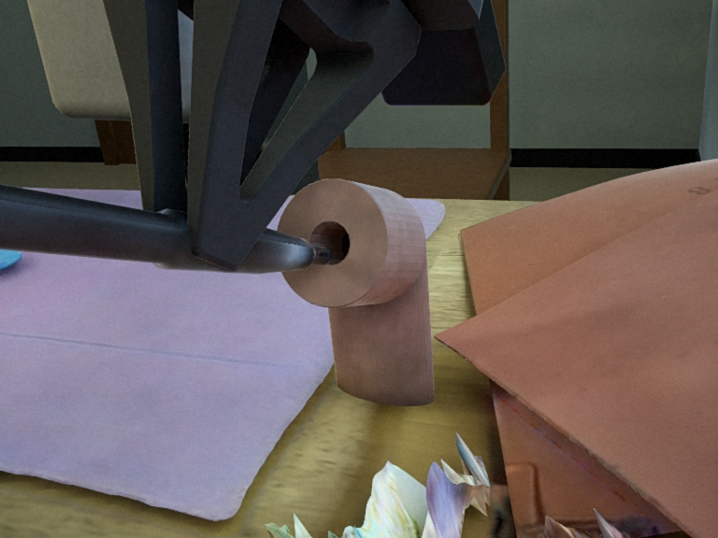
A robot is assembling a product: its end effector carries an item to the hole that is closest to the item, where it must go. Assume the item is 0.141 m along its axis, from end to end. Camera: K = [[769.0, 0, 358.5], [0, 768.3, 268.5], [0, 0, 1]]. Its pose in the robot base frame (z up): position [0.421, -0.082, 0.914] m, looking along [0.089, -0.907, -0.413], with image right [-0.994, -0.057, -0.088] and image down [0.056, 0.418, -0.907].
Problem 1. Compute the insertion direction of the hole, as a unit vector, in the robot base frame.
[-0.36, -0.84, -0.41]
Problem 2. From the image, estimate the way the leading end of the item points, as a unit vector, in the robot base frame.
[-0.40, -0.80, -0.45]
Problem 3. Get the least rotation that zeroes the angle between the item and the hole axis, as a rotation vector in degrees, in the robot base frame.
[-3, 0, 3]
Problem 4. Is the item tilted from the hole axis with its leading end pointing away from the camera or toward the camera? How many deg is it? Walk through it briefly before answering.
If it were straight, the item would be seen about 29° from end-on
It's seen about 32° from end-on
Its tail end leans 32 - 29 = 3° away from the camera, so its leading end points toward the camera
Answer: Toward, 3°
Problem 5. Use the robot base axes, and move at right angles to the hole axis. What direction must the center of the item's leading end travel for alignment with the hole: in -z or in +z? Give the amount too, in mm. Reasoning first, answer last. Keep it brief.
Move down in the image ≈ -3.8 mm, along [0.11, 0.40, -0.91]
Move away from the camera ≈ -0.9 mm, along [0.93, -0.37, -0.05]
z: -3.8 × -0.91 + -0.9 × -0.05 = 3.5 mm
Answer: +z, 3.5 mm
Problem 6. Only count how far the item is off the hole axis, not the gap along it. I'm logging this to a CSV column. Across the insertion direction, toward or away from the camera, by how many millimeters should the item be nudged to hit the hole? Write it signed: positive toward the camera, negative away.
0.9
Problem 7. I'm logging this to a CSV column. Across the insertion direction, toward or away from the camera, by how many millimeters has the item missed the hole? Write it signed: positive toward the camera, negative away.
-0.9
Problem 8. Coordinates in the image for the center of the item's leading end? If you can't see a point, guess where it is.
(322,256)
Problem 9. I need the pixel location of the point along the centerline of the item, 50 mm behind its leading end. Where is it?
(208,241)
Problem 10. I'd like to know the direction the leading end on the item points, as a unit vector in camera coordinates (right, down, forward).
[0.49, 0.05, 0.87]
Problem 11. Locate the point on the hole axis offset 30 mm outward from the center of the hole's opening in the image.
(274,239)
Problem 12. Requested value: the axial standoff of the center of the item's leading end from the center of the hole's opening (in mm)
2.5 mm
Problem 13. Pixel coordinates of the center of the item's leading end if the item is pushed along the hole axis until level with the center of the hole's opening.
(326,256)
